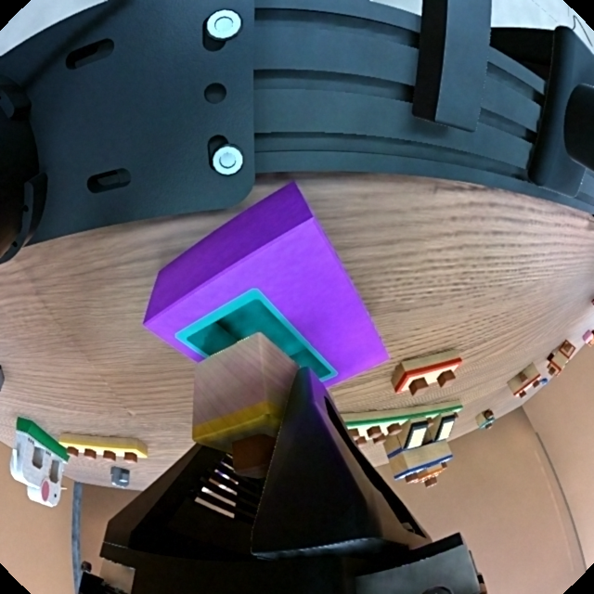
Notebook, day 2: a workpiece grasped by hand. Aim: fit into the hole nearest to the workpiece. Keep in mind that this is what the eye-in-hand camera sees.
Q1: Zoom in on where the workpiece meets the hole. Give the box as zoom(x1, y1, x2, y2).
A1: zoom(160, 210, 420, 470)
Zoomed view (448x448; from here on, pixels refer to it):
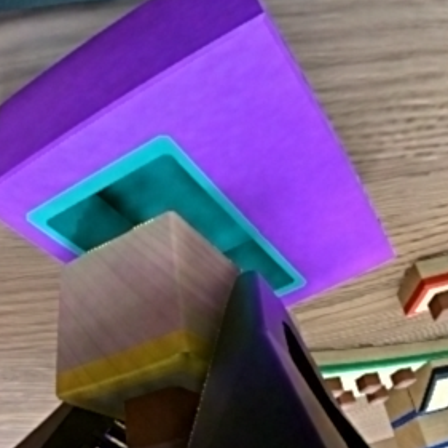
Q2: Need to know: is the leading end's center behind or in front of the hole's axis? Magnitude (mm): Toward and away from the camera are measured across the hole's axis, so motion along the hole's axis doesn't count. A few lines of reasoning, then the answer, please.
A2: Leading end at [193, 296], hole at [185, 258]
Gap along the axis ≈ 10.3 mm
Pushed straight in, it lands at [188, 263]
Its miss has a component of 4.9 px away from the viewer
Scale that way ≈ 2.11 px/mm
Offset = 4.9 / 2.11 = 2.3 mm
Final answer: Behind, 2.3 mm
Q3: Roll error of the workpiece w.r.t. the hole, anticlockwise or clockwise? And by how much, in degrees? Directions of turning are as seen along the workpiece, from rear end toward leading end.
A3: Anticlockwise, 1 degree
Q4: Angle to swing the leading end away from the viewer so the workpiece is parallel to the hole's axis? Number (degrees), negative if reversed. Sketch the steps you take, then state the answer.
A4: Leading end at [193, 296]
20 mm back along its center line: [204, 368]
If it were straight, that would be at [204, 368]
The difference has a component of 0.5 px toward the viewer
At about 1.5 px/mm, that's 0.5 / 1.5 = 0.3 mm
Its rear end leans asin(0.3 / 20) = 1° that way, so its leading end points away from the viewer
Final answer: -1
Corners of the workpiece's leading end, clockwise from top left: [58, 264], [171, 205], [298, 315], [208, 351]
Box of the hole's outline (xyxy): [43, 151, 296, 322]
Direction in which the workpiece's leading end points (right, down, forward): [-0.17, -0.66, 0.73]
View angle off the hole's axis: 56 degrees
